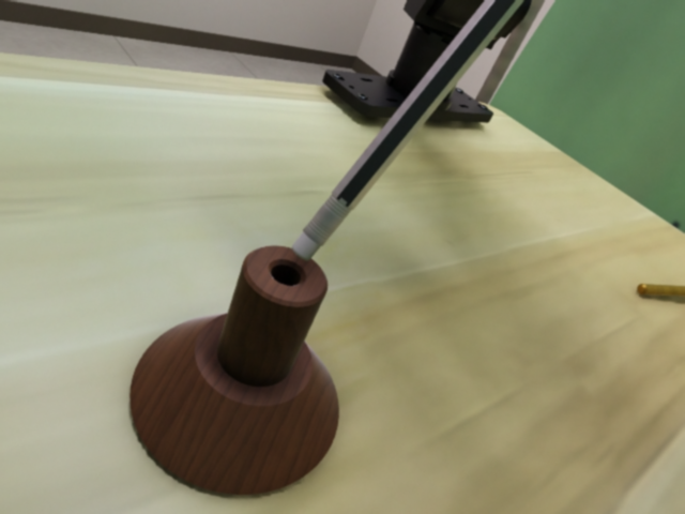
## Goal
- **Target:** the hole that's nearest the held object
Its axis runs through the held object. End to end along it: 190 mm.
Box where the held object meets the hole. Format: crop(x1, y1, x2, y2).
crop(240, 150, 400, 310)
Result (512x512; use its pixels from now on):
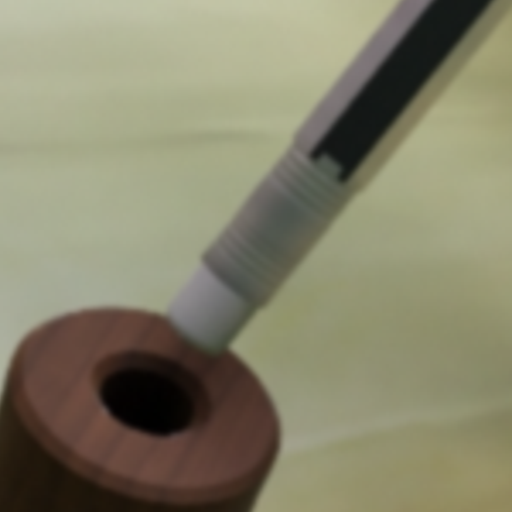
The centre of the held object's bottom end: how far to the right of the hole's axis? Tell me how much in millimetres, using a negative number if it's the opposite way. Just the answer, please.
1.4
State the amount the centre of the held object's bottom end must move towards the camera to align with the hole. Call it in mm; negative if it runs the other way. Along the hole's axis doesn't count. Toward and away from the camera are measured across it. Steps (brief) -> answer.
Leading end at (189, 336), hole at (151, 392)
Gap along the axis ≈ 5.6 mm
Pushed straight in, it lands at (171, 382)
Its miss has a component of 17.0 px further from the camera
Scale that way ≈ 6.77 px/mm
Offset = 17.0 / 6.77 = 2.5 mm
Final answer: 2.5
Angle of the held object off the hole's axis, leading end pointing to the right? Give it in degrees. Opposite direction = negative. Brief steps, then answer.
Leading end at (189, 336)
30 mm back along its center line: (398, 76)
If it were straight, that would be at (298, 55)
The difference has a component of 105.4 px to the right
At about 11.9 px/mm, that's 105.4 / 11.9 = 8.9 mm
Its back end leans asin(8.9 / 30) = 17° that way, so its leading end points to the left
Final answer: -17
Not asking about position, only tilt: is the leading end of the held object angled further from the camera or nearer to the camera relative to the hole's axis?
nearer
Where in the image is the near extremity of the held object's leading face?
(190, 348)
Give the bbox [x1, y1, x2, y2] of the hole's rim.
[97, 355, 204, 431]
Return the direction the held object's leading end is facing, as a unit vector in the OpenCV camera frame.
[-0.63, 0.76, 0.18]
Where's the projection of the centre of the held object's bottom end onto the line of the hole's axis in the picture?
(168, 346)
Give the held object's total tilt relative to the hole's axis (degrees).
28°
